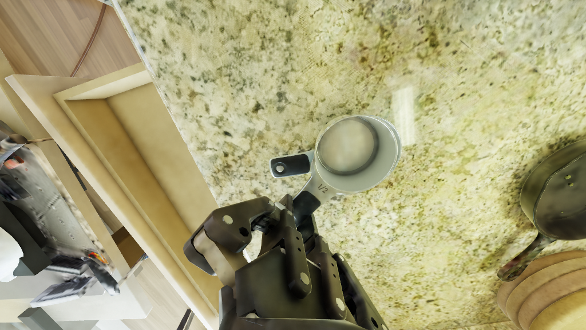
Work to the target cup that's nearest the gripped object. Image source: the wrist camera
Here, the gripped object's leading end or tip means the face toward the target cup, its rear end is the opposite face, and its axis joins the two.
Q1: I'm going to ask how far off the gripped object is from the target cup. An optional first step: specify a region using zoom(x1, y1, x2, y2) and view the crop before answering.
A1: zoom(260, 70, 440, 250)
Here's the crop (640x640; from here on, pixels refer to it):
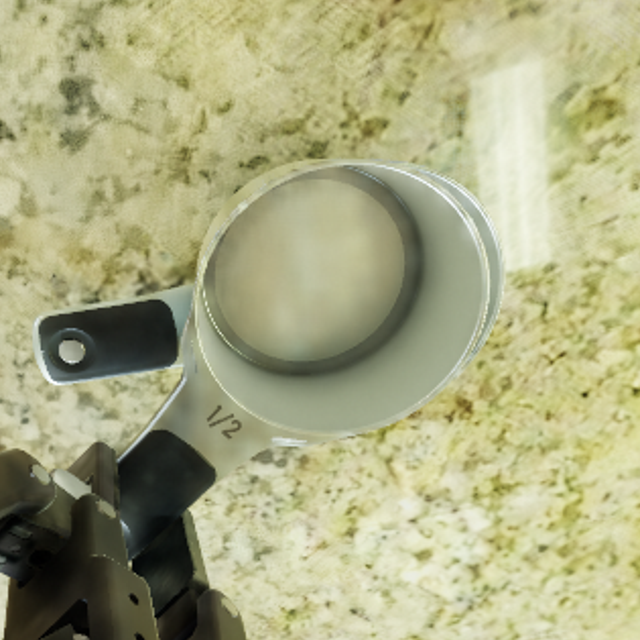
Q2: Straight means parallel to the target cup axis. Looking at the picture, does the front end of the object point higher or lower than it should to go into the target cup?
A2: lower
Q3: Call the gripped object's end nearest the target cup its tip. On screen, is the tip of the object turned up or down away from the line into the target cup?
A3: down
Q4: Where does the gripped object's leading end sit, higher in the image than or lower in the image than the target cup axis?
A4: Higher
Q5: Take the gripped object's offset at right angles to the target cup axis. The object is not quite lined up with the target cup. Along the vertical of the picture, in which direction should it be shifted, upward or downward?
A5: Downward
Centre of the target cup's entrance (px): (364, 302)
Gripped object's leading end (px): (307, 274)
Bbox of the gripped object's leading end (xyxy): [196, 159, 421, 375]
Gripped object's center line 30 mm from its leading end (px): (333, 303)
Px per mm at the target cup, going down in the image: 3.0
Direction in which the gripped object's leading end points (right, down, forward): [0.06, -0.34, 0.94]
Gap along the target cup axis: 8 mm
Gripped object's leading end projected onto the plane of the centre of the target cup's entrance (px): (301, 266)
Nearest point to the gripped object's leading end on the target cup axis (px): (373, 310)
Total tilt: 3°
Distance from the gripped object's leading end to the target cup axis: 24 mm
